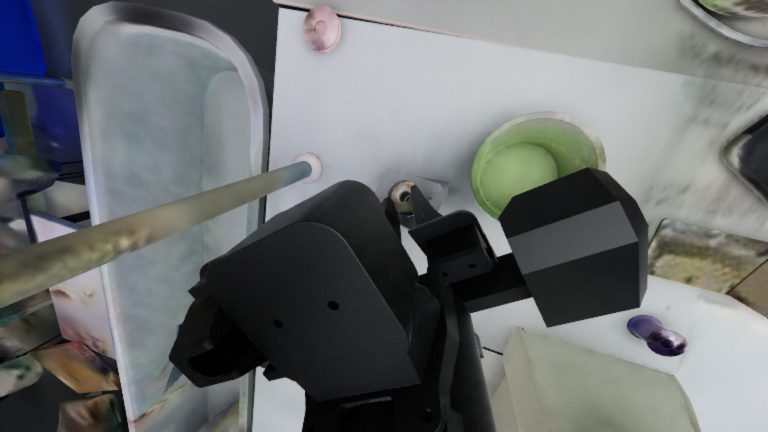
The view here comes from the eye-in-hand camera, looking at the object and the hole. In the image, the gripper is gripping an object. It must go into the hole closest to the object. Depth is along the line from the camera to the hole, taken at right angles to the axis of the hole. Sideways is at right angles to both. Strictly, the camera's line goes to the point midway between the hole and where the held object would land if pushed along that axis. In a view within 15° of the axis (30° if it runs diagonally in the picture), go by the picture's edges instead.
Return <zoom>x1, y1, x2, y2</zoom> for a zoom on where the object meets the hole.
<zoom>360, 160, 460, 260</zoom>
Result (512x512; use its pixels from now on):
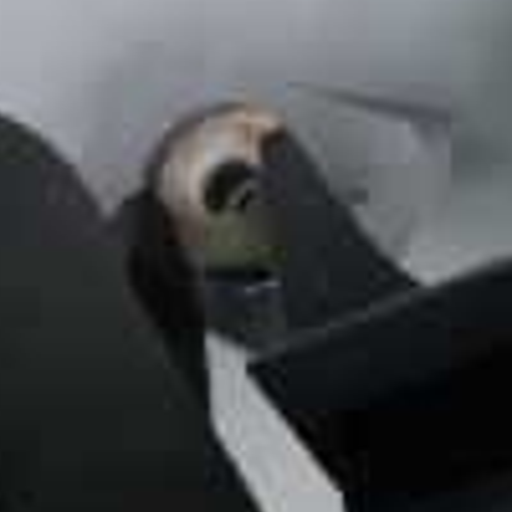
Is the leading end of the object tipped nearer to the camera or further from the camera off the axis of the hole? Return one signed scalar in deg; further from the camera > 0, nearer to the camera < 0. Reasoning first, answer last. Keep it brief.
Leading end at (258, 214)
10 mm back along its center line: (227, 194)
If it were straight, that would be at (225, 187)
The difference has a component of 5.5 px nearer to the camera
At about 5.58 px/mm, that's 5.5 / 5.58 = 1.0 mm
Its rear end leans asin(1.0 / 10) = 6° that way, so its leading end points further from the camera
Answer: +6
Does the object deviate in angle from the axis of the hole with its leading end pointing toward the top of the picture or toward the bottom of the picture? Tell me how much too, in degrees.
4° up
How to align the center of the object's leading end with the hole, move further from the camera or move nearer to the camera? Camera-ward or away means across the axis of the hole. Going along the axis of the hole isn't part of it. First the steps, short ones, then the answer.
Leading end at (258, 214), hole at (207, 174)
Gap along the axis ≈ 3.3 mm
Pushed straight in, it lands at (269, 223)
Its miss has a component of 78.5 px nearer to the camera
Scale that way ≈ 5.23 px/mm
Offset = 78.5 / 5.23 = 15.0 mm
Answer: Further
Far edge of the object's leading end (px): (208, 173)
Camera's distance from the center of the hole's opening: 22.4 cm
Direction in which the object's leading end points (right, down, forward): [0.52, 0.24, 0.82]
